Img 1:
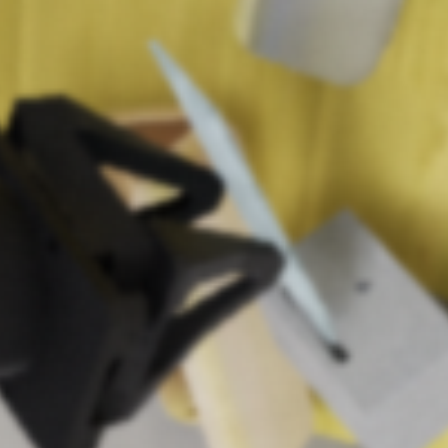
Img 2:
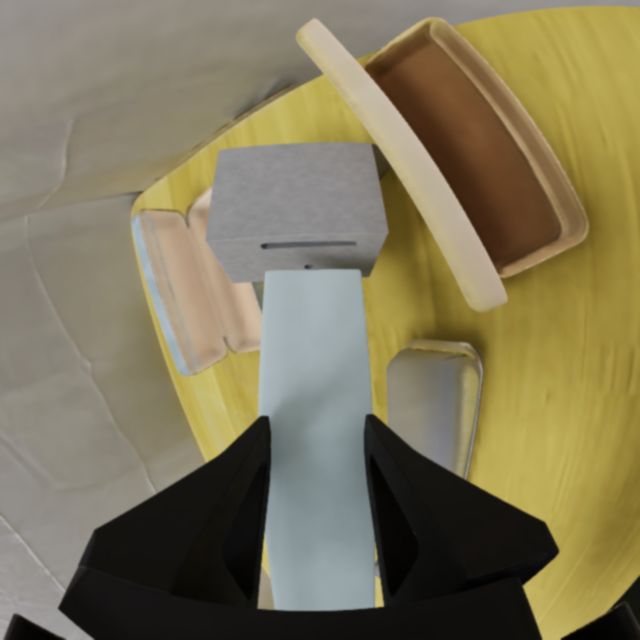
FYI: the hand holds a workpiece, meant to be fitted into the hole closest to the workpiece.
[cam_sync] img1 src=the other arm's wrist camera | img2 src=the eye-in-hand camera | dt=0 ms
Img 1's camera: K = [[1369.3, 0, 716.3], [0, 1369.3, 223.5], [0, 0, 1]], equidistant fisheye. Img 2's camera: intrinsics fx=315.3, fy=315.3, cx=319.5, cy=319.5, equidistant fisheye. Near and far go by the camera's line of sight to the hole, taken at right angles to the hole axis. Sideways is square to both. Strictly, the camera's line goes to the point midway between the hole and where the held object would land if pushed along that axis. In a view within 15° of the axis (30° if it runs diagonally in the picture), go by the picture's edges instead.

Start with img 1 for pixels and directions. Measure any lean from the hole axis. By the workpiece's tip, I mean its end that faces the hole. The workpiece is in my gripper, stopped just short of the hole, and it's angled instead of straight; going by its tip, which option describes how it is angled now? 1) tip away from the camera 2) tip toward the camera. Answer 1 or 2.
1
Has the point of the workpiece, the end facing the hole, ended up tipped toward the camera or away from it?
Away from it
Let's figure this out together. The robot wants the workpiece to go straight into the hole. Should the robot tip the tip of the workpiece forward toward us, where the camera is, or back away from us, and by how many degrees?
Forward toward us, 3 degrees.
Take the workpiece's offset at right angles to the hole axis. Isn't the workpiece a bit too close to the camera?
No
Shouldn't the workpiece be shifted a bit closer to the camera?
Yes
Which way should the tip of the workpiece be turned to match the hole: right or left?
Left
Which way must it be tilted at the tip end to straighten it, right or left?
left
